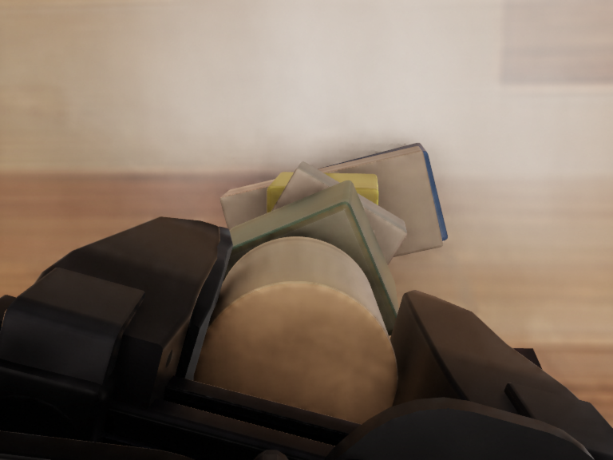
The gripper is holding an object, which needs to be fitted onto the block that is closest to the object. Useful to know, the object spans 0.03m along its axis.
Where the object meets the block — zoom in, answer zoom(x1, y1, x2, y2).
zoom(150, 90, 510, 450)
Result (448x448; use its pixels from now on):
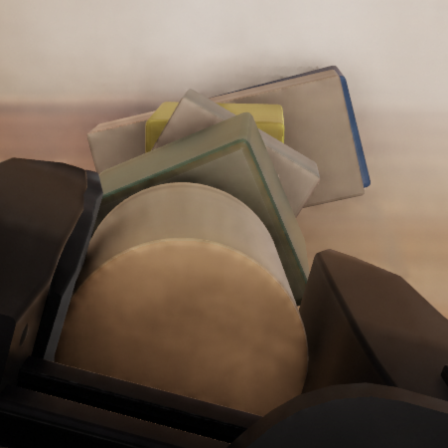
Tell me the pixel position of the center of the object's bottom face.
(181, 278)
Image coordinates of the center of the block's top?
(188, 257)
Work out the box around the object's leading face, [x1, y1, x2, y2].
[83, 181, 279, 370]
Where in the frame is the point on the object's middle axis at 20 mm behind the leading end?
(181, 328)
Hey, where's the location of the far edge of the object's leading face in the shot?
(155, 367)
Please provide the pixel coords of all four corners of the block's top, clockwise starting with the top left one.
(61, 213), (246, 137), (316, 302), (134, 370)
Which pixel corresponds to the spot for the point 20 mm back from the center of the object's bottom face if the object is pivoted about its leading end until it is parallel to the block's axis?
(166, 330)
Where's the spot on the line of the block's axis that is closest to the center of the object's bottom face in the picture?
(183, 275)
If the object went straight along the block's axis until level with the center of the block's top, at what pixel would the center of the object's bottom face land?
(187, 260)
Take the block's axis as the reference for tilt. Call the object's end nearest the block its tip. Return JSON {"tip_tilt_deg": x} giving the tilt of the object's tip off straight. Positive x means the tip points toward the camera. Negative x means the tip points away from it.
{"tip_tilt_deg": -2}
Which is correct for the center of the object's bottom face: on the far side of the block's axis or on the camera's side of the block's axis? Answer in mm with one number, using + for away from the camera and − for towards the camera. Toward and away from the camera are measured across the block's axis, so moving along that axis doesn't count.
0
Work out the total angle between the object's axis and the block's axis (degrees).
5
